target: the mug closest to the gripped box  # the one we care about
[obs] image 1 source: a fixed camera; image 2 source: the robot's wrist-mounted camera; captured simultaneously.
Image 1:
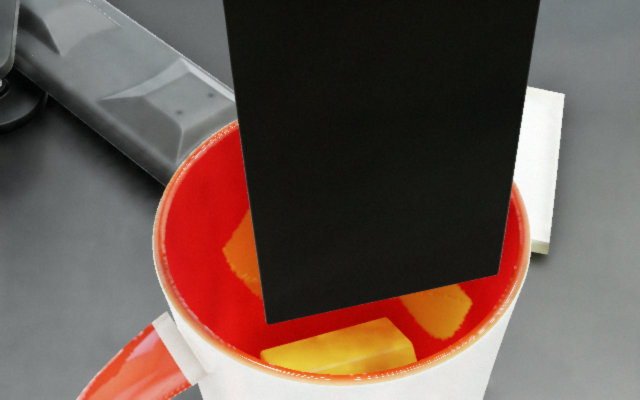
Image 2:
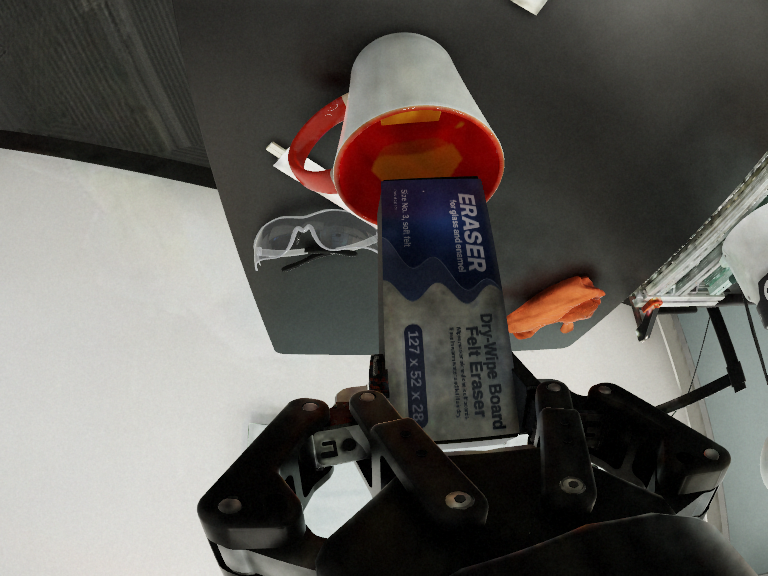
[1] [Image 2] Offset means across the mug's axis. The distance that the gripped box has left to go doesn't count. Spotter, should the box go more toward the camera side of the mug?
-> Yes
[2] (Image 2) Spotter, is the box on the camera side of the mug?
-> No
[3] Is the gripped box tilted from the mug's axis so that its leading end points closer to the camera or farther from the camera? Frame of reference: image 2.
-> Closer
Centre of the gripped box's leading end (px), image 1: [367, 251]
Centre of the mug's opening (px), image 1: [341, 223]
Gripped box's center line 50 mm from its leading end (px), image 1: [373, 100]
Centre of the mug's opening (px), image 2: [420, 177]
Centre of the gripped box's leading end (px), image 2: [426, 195]
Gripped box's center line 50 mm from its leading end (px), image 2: [438, 275]
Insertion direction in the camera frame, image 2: [-0.05, -0.86, 0.51]
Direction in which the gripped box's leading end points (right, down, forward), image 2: [-0.05, -0.88, 0.48]
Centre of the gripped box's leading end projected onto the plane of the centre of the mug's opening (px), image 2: [425, 192]
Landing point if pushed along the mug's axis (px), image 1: [367, 256]
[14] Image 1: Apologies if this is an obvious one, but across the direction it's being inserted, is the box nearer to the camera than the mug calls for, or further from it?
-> nearer
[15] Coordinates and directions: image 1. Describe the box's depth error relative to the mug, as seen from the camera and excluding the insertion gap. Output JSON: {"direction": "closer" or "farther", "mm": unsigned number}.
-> {"direction": "closer", "mm": 10}
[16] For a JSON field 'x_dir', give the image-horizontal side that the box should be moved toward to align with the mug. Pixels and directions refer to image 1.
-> left
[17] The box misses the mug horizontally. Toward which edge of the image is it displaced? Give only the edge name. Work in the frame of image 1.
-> right
